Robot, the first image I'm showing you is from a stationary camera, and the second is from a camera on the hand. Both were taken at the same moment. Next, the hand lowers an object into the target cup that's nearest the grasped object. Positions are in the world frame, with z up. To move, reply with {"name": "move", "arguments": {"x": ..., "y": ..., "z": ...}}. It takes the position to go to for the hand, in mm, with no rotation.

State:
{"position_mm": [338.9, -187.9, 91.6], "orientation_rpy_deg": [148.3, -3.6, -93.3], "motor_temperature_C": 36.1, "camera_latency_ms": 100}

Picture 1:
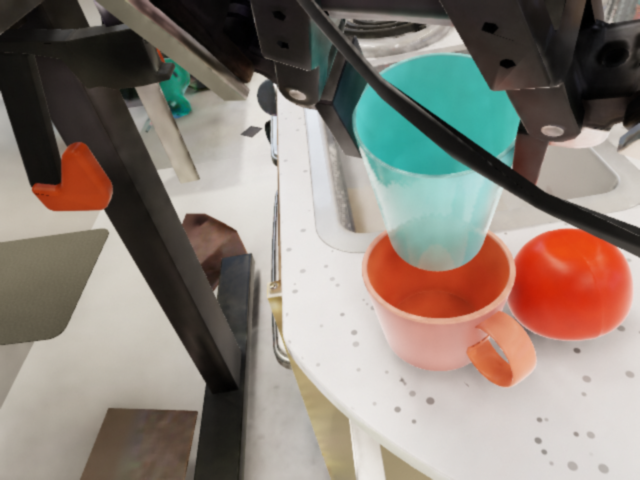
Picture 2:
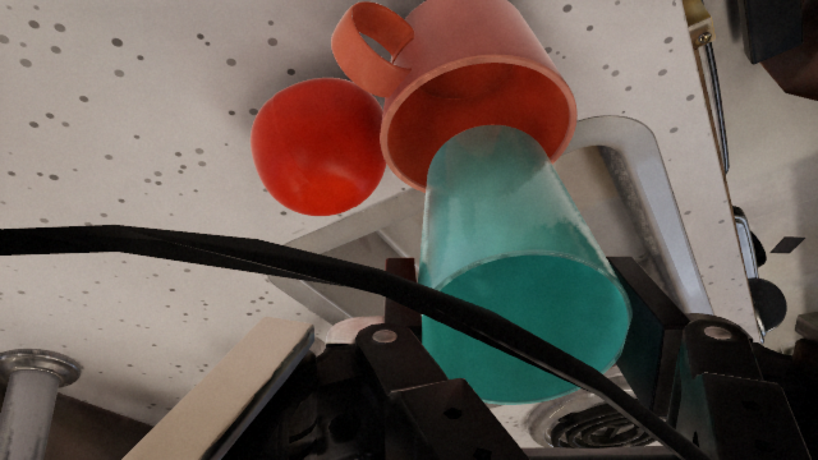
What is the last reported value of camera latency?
100 ms

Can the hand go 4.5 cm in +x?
{"name": "move", "arguments": {"x": 383.9, "y": -187.9, "z": 91.6}}
